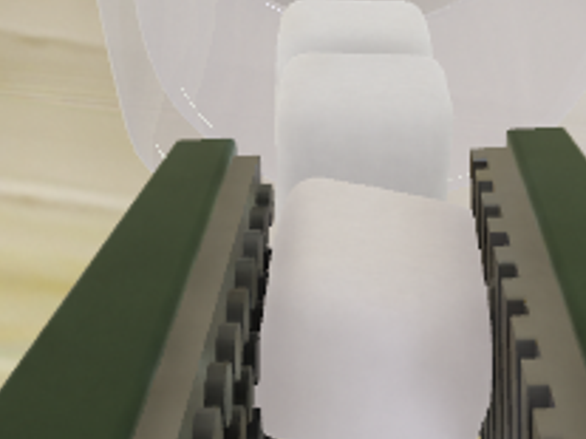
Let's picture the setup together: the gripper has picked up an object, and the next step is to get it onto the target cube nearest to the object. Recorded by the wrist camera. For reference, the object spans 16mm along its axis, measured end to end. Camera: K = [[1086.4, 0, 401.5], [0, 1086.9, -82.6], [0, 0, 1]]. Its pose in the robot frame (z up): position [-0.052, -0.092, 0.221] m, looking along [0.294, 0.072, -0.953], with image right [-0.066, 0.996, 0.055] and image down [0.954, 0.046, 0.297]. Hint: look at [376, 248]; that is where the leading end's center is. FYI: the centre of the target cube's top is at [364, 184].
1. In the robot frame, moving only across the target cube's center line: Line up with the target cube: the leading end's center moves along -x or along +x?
+x

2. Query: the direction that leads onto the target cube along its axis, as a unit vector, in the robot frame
[0.00, 0.00, -1.00]

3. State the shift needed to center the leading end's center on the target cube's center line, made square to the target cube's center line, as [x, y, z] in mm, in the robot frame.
[2.1, -0.5, 0.0]

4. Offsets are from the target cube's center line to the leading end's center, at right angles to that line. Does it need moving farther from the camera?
Yes.

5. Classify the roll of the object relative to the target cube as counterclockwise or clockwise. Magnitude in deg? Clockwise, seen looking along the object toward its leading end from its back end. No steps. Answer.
clockwise, 9.9°

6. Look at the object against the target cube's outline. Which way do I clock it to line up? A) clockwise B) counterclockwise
B

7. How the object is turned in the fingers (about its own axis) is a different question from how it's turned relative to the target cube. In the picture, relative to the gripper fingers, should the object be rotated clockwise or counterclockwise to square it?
It should be rotated counterclockwise.

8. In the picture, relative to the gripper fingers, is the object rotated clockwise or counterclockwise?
It's rotated clockwise.

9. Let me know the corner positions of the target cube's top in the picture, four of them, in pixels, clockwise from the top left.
[284, 106], [452, 111], [439, 257], [279, 253]

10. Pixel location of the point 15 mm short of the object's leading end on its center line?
[377, 378]

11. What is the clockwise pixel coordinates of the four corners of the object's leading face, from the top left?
[295, 161], [491, 200], [452, 332], [263, 296]

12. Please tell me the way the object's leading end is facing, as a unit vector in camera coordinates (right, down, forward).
[-0.03, -0.27, 0.96]

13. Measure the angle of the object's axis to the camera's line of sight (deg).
32.8°

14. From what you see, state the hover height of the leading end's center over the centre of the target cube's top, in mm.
13 mm

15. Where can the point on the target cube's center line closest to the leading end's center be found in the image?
[368, 272]

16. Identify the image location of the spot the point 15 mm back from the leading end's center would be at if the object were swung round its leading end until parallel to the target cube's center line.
[383, 382]

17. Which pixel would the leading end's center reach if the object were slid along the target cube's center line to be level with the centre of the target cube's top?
[371, 163]
